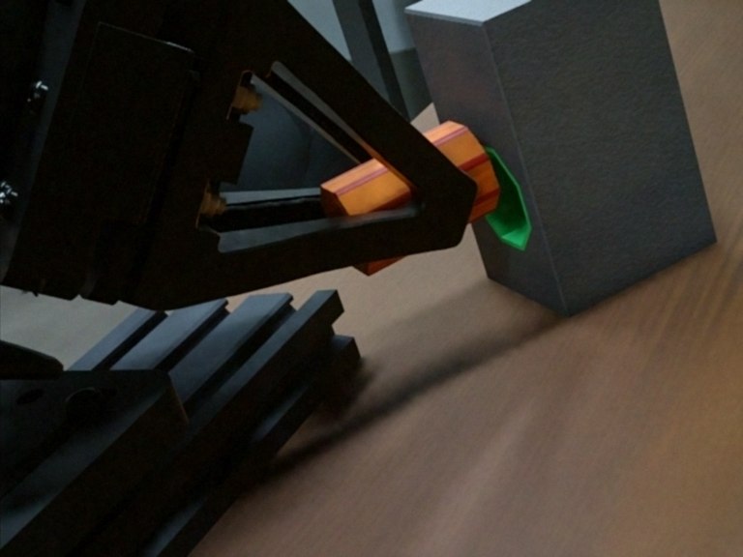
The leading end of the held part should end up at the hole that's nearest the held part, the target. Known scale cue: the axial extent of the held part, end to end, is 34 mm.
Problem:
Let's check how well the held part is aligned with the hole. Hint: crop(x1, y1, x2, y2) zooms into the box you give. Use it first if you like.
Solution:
crop(300, 0, 630, 330)
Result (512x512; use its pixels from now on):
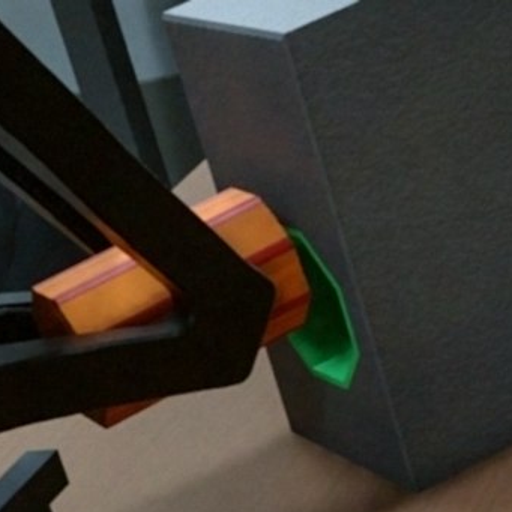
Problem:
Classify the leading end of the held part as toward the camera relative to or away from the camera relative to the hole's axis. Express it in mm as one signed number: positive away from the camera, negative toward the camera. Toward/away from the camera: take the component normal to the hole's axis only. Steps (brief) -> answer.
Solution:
Leading end at (269, 256), hole at (306, 304)
Gap along the axis ≈ 4.8 mm
Pushed straight in, it lands at (296, 243)
Its miss has a component of 17.5 px toward the camera
Scale that way ≈ 2.59 px/mm
Offset = 17.5 / 2.59 = 6.8 mm
So: -6.8
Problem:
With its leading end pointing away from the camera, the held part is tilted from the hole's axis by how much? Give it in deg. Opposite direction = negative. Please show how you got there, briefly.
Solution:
Leading end at (269, 256)
20 mm back along its center line: (152, 316)
If it were straight, that would be at (151, 311)
The difference has a component of 1.1 px away from the camera
At about 2.22 px/mm, that's 1.1 / 2.22 = 0.5 mm
Its tail end leans asin(0.5 / 20) = 1° that way, so its leading end points toward the camera
So: -1
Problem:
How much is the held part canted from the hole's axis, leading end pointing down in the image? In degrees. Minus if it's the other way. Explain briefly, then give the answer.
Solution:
Leading end at (269, 256)
20 mm back along its center line: (152, 316)
If it were straight, that would be at (151, 311)
The difference has a component of 4.6 px down in the image
At about 6.99 px/mm, that's 4.6 / 6.99 = 0.7 mm
Its tail end leans asin(0.7 / 20) = 2° that way, so its leading end points up in the image
So: -2
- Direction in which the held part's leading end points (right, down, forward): [0.86, -0.45, 0.25]
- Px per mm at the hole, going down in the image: 6.7
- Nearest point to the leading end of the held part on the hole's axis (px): (279, 317)
